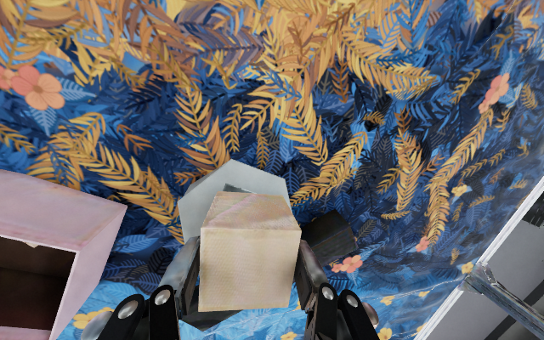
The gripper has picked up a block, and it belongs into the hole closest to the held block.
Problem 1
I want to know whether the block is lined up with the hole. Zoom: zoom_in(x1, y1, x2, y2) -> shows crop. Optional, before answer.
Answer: zoom_in(150, 150, 320, 320)
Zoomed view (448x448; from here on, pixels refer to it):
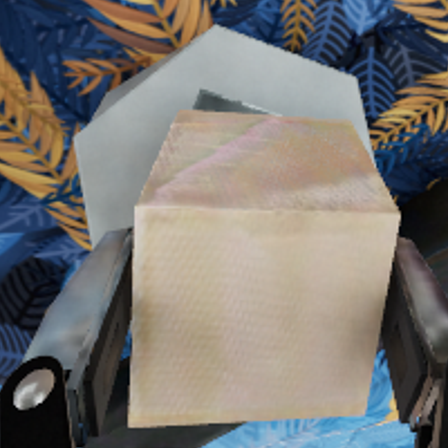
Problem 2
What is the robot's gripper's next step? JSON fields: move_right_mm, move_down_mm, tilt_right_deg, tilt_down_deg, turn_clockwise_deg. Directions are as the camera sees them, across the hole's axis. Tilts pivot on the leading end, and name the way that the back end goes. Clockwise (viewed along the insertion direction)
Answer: {"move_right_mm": -0.2, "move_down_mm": -0.2, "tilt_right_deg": 11, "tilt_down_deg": -23, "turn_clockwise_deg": 16}
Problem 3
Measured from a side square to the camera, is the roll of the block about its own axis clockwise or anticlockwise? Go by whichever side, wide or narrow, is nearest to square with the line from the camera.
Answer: clockwise
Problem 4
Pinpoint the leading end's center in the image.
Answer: [259, 192]
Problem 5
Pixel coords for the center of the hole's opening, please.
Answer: [247, 185]
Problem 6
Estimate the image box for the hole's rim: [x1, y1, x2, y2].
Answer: [142, 87, 335, 281]
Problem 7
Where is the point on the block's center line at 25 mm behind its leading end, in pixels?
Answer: [260, 236]
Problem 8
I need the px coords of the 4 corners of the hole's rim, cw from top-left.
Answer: [200, 87], [335, 132], [295, 281], [142, 248]
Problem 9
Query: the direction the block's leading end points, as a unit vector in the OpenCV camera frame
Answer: [-0.14, -0.24, 0.96]
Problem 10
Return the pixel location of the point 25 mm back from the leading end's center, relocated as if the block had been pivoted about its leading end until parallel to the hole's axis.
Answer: [278, 203]
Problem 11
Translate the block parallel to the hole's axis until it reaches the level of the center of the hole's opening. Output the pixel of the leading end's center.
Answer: [248, 185]
